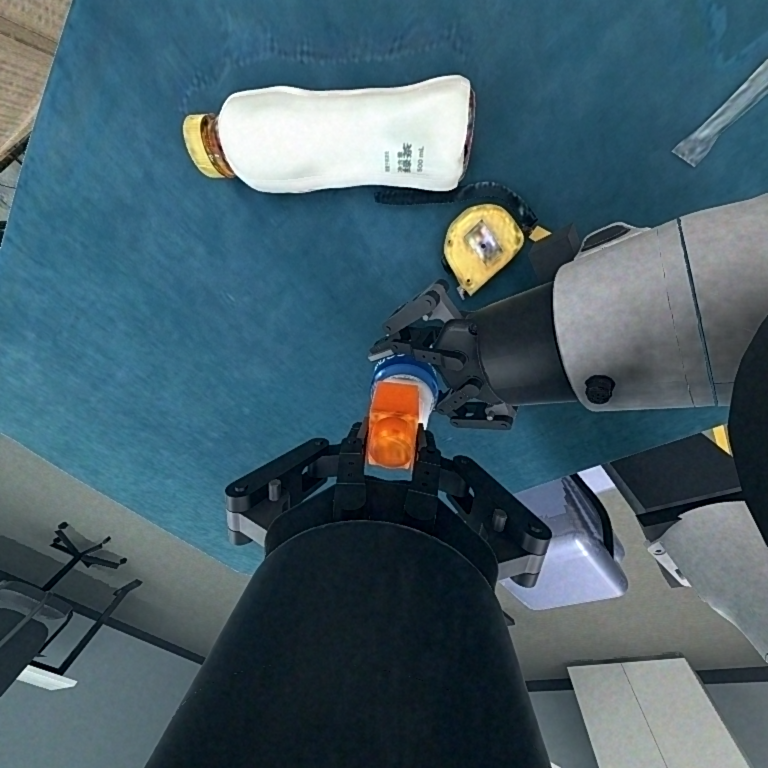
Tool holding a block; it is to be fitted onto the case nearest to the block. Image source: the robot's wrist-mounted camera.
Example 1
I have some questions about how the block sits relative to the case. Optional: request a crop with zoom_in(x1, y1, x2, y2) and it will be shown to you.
zoom_in(300, 350, 470, 520)
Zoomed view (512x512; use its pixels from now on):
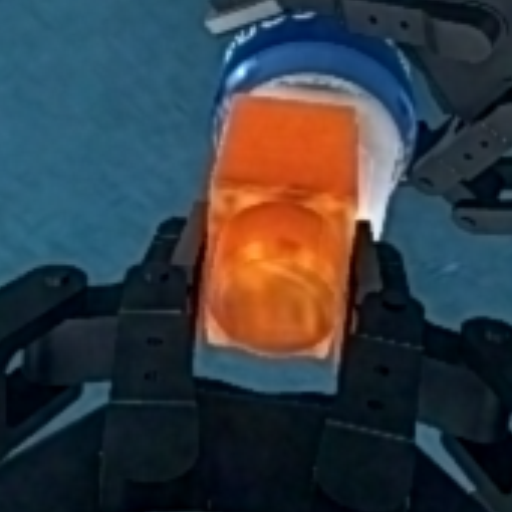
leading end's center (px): (283, 205)
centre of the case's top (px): (305, 200)
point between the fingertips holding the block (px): (277, 257)
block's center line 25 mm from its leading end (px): (276, 265)
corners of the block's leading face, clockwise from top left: (234, 91), (356, 105), (326, 305), (219, 292)
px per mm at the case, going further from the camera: 3.0
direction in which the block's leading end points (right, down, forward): [0.09, -0.44, 0.89]
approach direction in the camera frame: [0.12, -0.51, 0.85]
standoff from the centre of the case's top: 9 mm
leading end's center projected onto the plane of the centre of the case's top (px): (286, 183)

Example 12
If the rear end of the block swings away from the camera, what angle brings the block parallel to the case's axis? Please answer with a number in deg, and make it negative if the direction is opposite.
+5

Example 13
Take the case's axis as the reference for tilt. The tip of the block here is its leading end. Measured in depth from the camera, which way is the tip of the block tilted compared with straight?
Away from the camera

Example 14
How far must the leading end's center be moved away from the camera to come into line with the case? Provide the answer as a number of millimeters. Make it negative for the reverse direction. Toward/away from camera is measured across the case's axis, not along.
+5

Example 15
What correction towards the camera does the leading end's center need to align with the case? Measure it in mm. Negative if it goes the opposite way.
-5

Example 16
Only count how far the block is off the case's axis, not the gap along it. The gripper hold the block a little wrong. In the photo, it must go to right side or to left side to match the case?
Right side

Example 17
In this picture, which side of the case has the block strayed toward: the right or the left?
It has strayed toward the left.

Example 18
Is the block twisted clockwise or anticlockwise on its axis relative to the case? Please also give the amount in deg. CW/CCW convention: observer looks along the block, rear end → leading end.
0 degrees
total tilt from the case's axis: 5 degrees
